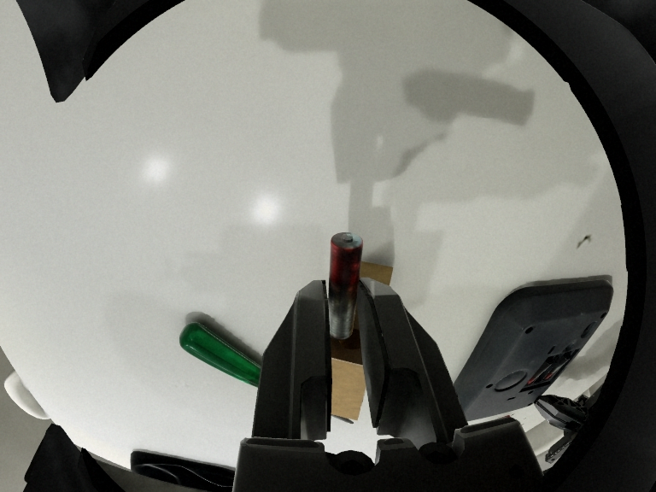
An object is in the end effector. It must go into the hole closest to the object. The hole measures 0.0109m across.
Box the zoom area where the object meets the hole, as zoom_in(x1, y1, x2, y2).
zoom_in(290, 230, 410, 350)
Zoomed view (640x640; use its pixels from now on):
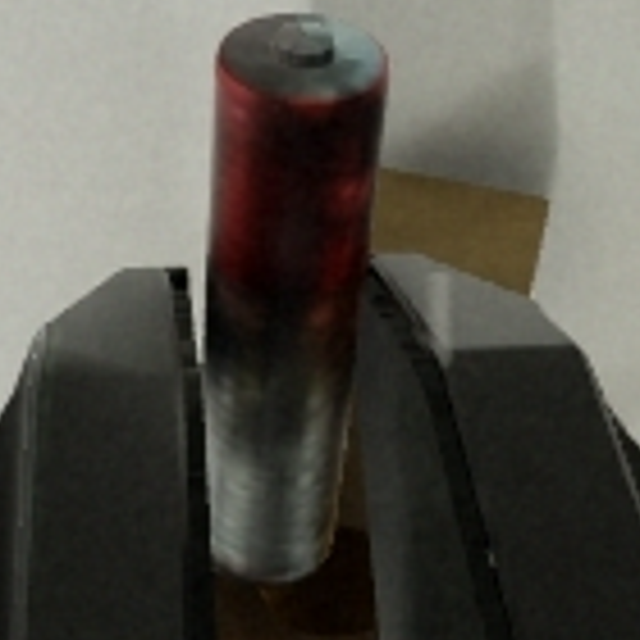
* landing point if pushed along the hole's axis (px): [262, 553]
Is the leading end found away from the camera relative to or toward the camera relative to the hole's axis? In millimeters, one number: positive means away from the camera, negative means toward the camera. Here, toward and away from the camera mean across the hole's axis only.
2.0
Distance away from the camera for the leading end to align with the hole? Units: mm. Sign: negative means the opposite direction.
-2.0
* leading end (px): [263, 541]
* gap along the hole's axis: 1.3 mm
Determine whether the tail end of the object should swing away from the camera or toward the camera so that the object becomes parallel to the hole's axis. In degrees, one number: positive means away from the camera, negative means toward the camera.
-1
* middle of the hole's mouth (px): [331, 579]
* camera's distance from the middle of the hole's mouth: 12.2 cm
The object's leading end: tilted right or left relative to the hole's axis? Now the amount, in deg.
1° left
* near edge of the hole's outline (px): [327, 637]
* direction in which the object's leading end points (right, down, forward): [-0.03, 0.84, 0.55]
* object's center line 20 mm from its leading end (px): [279, 347]
